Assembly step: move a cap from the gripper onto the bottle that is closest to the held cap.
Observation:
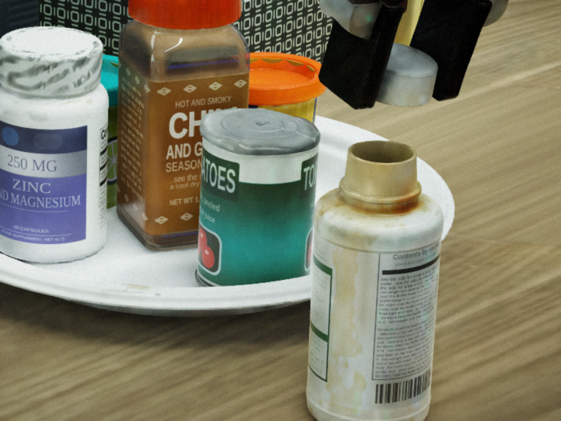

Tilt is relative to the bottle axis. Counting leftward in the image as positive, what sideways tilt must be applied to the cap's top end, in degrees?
10°
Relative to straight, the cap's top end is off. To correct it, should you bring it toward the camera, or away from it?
away
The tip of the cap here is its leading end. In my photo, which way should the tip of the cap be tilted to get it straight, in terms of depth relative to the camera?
Toward the camera
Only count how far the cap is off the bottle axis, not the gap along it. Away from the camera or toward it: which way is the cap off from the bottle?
away
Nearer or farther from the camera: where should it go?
nearer
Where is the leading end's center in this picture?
(389, 89)
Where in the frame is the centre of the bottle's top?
(382, 151)
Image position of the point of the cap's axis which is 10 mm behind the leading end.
(396, 61)
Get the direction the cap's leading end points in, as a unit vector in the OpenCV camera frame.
[-0.20, 0.87, 0.44]
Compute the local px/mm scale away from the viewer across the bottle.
1.1
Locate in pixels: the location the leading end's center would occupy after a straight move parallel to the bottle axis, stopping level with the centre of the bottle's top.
(385, 142)
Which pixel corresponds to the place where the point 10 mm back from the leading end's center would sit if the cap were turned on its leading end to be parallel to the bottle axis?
(391, 59)
